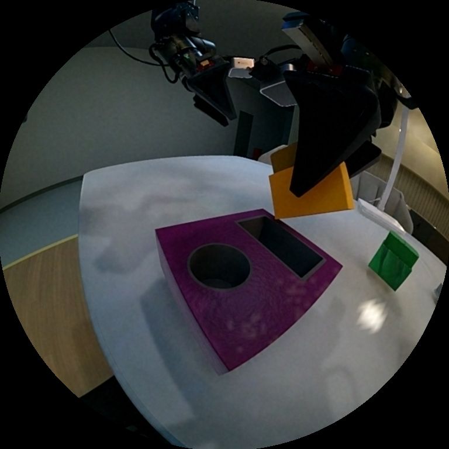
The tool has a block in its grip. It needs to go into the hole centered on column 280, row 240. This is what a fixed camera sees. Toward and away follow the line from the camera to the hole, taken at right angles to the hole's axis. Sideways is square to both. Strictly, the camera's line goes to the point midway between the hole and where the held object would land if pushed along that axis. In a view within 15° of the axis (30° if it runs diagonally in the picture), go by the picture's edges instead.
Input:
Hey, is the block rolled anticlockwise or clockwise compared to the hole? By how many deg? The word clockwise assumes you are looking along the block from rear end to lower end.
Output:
1° anticlockwise
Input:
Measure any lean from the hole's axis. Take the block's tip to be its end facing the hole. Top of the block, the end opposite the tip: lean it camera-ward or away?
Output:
Camera-ward
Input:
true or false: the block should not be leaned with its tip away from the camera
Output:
false
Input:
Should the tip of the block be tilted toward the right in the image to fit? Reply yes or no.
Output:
no
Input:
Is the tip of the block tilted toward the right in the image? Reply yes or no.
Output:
yes
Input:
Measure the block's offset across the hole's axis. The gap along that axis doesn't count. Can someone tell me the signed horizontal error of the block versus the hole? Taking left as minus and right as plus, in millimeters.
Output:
+18 mm
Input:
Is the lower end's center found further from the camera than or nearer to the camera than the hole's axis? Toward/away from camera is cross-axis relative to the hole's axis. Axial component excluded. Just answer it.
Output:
Further
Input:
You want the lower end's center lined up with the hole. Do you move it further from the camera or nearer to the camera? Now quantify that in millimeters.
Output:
25 mm nearer
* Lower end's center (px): [315, 214]
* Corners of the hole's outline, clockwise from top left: [237, 222], [265, 216], [323, 258], [301, 278]
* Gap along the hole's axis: 21 mm
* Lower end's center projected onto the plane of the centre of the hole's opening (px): [306, 235]
